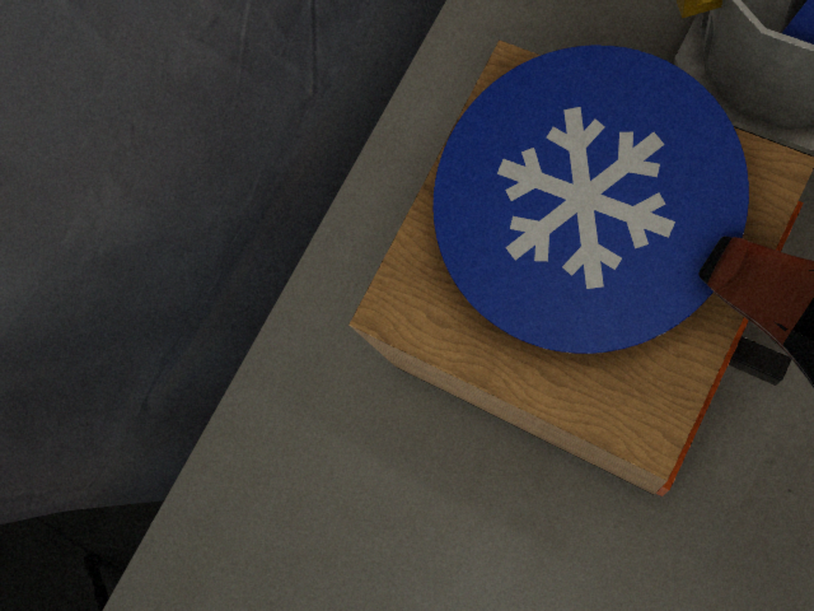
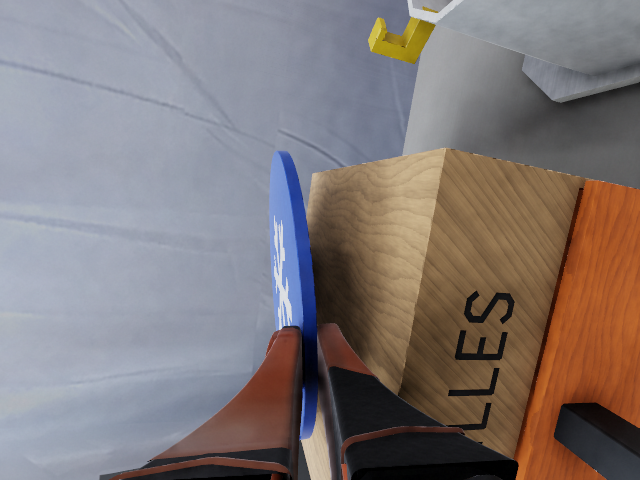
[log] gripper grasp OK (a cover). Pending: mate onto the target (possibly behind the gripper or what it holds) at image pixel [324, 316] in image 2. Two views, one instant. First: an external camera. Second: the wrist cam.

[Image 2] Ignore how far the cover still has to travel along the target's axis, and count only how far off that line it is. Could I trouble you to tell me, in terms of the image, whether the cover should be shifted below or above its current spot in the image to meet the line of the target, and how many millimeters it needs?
Below, 15.8 mm
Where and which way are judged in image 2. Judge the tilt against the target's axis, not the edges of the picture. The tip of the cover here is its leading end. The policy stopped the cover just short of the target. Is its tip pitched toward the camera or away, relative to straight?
Its tip is pitched toward the camera.
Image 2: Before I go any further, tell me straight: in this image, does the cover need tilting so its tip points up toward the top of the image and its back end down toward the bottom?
No
